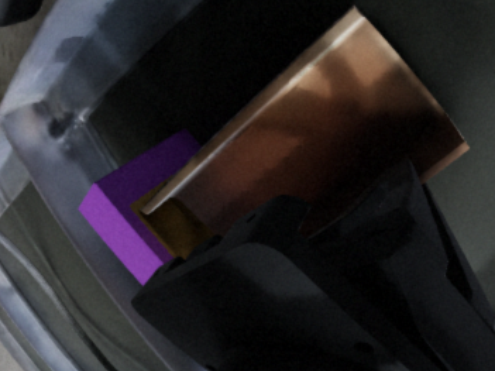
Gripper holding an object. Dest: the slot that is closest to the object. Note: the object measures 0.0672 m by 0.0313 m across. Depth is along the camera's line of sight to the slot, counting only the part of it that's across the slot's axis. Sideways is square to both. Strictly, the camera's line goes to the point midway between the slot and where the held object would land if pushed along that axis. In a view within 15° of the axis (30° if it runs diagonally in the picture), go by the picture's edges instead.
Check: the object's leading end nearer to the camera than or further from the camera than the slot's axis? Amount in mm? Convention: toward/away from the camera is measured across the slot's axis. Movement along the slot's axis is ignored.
5 mm nearer

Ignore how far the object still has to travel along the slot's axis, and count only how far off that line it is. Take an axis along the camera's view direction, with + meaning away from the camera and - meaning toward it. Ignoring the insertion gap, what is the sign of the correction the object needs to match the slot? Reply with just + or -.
+

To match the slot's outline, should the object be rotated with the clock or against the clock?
with

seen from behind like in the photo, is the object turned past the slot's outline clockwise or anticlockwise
anticlockwise

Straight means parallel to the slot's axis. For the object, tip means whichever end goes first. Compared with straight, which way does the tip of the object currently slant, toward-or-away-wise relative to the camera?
Toward the camera

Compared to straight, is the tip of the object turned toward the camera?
Yes

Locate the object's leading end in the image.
x=202, y=241

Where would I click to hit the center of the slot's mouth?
x=199, y=244

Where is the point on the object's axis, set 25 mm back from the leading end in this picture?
x=235, y=215

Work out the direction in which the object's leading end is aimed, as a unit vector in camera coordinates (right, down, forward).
[-0.68, 0.59, 0.43]

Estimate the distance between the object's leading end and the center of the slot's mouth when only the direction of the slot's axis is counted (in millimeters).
10

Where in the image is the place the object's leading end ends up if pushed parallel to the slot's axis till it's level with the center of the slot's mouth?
x=193, y=248
